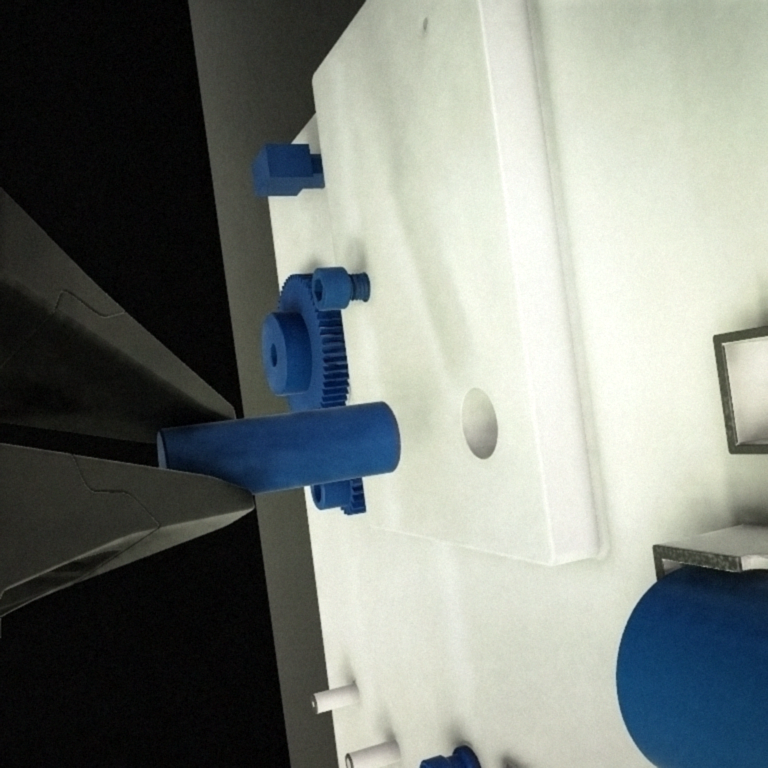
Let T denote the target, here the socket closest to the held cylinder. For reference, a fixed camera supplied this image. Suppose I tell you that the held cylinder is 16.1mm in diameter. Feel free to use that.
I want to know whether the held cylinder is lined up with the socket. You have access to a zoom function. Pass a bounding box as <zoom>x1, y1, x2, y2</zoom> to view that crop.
<zoom>120, 210, 550, 640</zoom>
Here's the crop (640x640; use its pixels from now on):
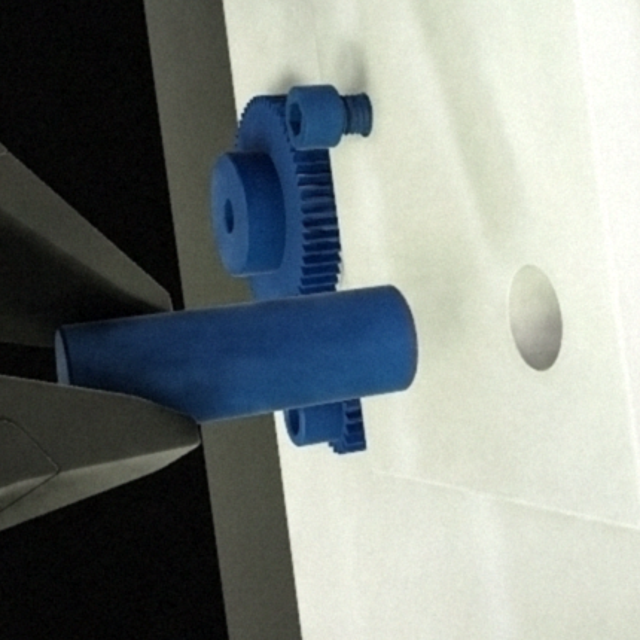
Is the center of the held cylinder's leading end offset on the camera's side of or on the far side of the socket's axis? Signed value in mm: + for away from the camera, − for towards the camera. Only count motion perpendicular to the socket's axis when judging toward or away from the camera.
0
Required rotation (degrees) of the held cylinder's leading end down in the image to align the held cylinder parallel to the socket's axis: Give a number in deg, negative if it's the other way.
0.0
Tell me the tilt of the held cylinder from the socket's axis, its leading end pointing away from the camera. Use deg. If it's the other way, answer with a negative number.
-1.9
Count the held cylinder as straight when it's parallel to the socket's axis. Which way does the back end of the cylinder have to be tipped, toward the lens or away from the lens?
Toward the lens
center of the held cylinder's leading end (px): [398, 337]
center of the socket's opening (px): [533, 317]
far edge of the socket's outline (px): [507, 321]
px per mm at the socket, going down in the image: 6.3
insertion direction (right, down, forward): [0.91, -0.10, 0.39]
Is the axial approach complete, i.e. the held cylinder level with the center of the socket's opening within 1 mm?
no
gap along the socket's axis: 23 mm
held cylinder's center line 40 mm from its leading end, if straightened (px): [133, 375]
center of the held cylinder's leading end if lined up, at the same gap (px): [398, 336]
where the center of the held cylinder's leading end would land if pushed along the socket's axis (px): [532, 318]
